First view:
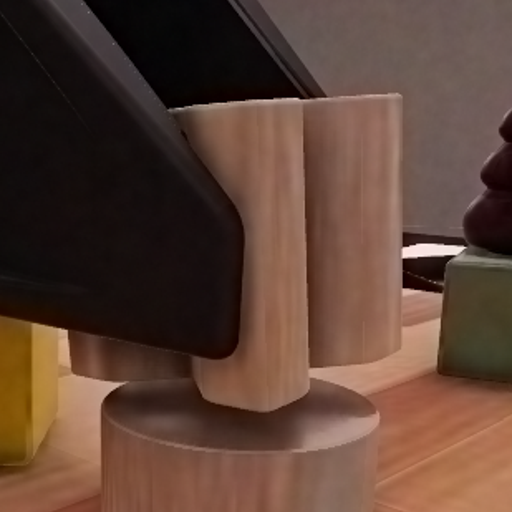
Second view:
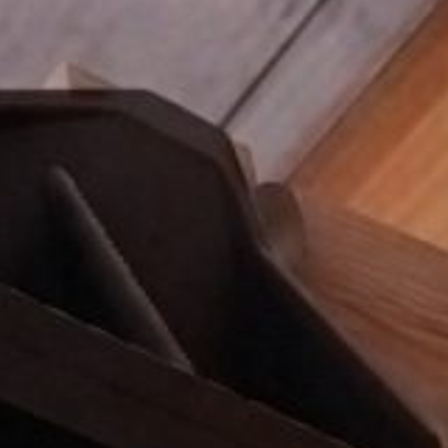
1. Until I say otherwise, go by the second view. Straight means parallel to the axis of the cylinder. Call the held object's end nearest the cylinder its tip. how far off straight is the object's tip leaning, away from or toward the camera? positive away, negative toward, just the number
+4.4°

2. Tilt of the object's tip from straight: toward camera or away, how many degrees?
Away, 4.4°

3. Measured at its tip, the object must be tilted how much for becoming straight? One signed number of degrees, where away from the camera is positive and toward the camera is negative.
-4.4°
